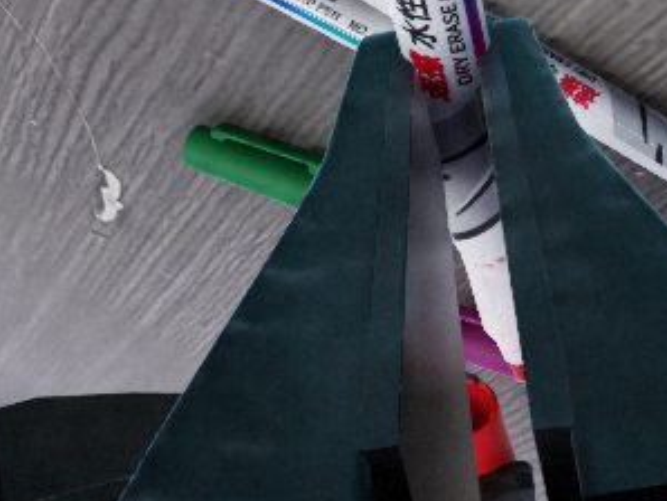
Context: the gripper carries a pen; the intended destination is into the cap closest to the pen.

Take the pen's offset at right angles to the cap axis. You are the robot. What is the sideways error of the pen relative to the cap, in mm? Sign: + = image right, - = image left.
+10.1 mm
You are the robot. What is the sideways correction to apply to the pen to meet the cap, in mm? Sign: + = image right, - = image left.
-10.1 mm
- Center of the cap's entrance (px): (463, 407)
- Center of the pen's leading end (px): (524, 379)
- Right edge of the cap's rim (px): (492, 399)
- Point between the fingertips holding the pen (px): (467, 124)
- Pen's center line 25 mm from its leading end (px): (501, 280)
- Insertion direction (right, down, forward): [0.17, 0.60, 0.79]
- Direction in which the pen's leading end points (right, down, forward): [0.16, 0.59, 0.79]
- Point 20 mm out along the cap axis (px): (440, 333)
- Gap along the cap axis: 6.1 mm
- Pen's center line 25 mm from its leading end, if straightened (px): (501, 279)
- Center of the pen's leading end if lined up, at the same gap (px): (456, 385)
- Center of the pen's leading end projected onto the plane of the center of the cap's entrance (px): (530, 401)
